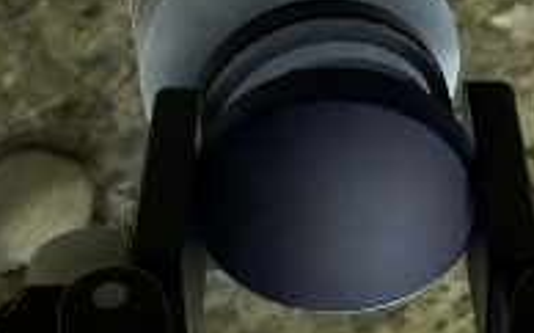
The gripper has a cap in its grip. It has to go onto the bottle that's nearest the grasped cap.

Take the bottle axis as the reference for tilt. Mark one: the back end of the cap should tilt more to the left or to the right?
right
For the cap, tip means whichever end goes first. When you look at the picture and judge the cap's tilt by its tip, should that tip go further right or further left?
The tip should go further left.
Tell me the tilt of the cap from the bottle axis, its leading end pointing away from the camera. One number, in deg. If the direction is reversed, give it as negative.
-1
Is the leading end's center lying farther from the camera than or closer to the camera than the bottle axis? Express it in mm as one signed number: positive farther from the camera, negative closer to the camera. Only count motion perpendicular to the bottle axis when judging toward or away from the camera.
0.0
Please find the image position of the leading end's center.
x=335, y=180
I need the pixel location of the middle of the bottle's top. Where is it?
x=332, y=159
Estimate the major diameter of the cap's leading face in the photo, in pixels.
281
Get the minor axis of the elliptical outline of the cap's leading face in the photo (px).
217
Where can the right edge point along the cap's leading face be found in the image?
x=473, y=150
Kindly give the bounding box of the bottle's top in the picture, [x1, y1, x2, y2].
[216, 56, 447, 254]
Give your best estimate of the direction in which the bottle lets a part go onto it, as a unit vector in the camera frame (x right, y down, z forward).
[-0.18, -0.43, 0.88]
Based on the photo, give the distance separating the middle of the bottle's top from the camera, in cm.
18.8 cm
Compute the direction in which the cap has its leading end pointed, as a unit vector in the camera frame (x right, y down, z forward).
[0.01, -0.50, 0.86]
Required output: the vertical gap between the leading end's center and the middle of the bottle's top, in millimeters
4.5
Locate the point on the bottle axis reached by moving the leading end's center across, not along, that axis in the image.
x=339, y=178
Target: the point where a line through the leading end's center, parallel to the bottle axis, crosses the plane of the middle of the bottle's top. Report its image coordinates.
x=328, y=160
